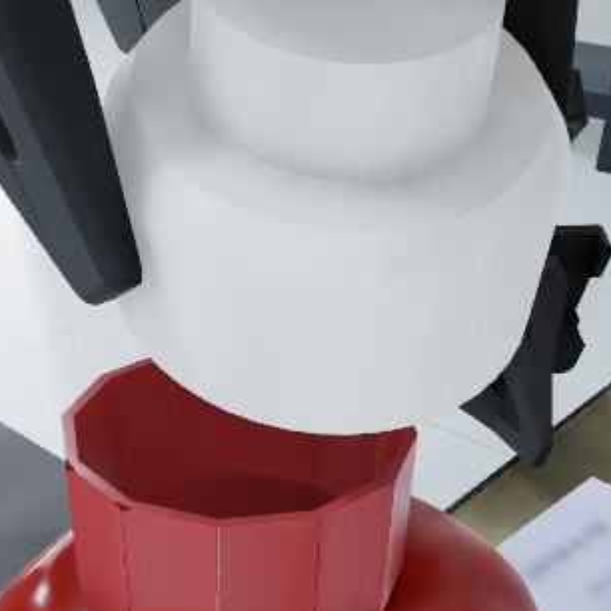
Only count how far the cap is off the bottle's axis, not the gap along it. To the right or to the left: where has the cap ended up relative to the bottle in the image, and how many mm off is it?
To the right, 8.8 mm

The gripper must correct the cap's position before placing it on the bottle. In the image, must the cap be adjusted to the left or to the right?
To the left

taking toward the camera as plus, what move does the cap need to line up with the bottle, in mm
+5.8 mm

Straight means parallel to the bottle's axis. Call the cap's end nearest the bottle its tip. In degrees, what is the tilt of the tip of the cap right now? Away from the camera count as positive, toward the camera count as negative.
+20°

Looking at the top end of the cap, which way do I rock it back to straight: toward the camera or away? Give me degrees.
Away from the camera, 20°

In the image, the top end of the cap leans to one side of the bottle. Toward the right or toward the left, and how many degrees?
Toward the right, 2°

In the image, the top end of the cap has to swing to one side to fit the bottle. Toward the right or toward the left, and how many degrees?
Toward the left, 2°

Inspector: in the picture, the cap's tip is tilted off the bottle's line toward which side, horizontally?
Left
